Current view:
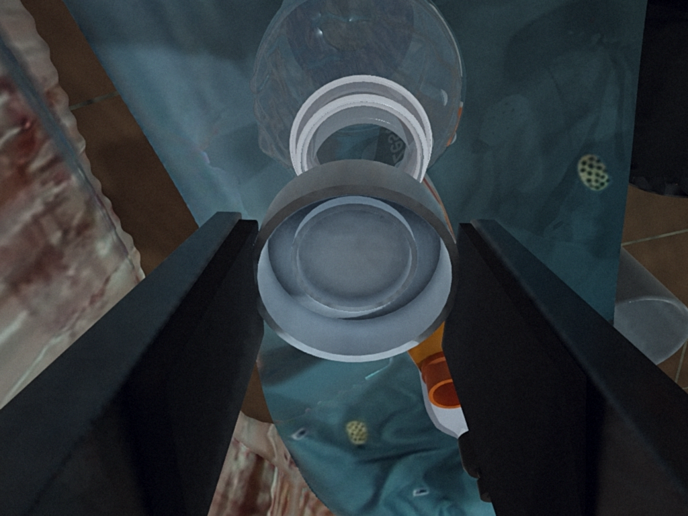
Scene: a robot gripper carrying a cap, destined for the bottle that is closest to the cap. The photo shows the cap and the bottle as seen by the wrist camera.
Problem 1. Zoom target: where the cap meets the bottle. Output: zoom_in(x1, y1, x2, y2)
zoom_in(240, 40, 600, 400)
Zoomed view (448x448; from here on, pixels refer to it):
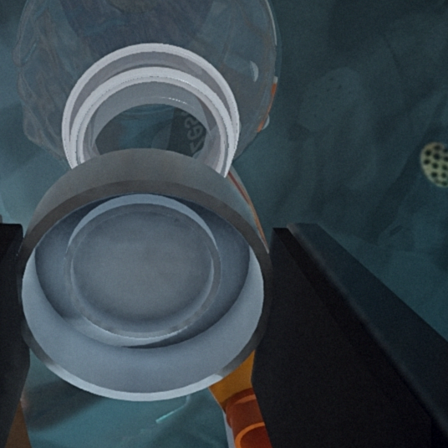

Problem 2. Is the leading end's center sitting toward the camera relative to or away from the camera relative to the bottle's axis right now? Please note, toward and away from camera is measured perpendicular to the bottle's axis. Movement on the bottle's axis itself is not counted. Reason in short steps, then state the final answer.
Leading end at (141, 257), bottle at (152, 165)
Gap along the axis ≈ 36.2 mm
Pushed straight on, it lands at (137, 153)
Its miss has a component of 12.9 px toward the camera
Scale that way ≈ 4.55 px/mm
Offset = 12.9 / 4.55 = 2.8 mm
Answer: toward

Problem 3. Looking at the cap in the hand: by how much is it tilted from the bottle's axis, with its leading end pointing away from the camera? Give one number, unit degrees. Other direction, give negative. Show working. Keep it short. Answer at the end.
Leading end at (141, 257)
10 mm back along its center line: (142, 295)
If it were straight, that would be at (143, 301)
The difference has a component of 5.9 px toward the camera
At about 5.8 px/mm, that's 5.9 / 5.8 = 1.0 mm
Its back end leans asin(1.0 / 10) = 6° that way, so its leading end points away from the camera
Answer: 6

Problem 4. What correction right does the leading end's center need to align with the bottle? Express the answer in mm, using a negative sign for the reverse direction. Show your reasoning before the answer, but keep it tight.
Leading end at (141, 257), bottle at (152, 165)
Gap along the axis ≈ 36.2 mm
Pushed straight on, it lands at (137, 153)
Its miss has a component of 14.4 px left
Scale that way ≈ 4.93 px/mm
Offset = 14.4 / 4.93 = 2.9 mm
Answer: 2.9

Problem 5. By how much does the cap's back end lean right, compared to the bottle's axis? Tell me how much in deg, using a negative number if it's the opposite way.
-1
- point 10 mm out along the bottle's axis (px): (155, 189)
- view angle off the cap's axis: 30°
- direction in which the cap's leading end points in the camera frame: [0.01, -0.51, 0.86]
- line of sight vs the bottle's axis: 26°
